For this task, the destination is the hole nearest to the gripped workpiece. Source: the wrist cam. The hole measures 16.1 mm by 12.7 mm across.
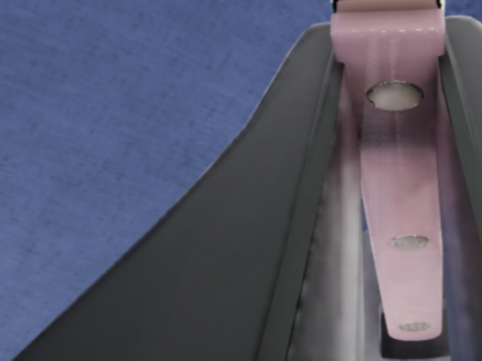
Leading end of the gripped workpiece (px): [415, 323]
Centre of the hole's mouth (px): [416, 327]
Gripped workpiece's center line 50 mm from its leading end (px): [407, 238]
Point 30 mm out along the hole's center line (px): [415, 303]

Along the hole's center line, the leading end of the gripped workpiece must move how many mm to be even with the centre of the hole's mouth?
Can't tell exactly when looking along the axis: roughly 0 to 13 mm. A look from the side would help.
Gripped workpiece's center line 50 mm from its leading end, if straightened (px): [414, 275]
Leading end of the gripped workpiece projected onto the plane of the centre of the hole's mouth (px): [415, 324]
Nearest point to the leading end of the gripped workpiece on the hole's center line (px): [415, 327]

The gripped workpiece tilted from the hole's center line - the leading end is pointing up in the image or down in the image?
Down

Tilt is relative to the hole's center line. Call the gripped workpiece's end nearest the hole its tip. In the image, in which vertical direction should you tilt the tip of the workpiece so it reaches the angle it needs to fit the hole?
Up

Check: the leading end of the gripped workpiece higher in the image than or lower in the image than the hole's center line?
Higher

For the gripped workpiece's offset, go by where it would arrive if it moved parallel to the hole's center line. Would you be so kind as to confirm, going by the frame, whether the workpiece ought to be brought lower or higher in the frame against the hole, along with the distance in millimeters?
Lower, 1 mm

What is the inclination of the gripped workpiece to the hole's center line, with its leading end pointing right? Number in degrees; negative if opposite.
1

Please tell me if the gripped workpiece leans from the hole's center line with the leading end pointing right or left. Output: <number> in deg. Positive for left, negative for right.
-1
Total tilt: 7°
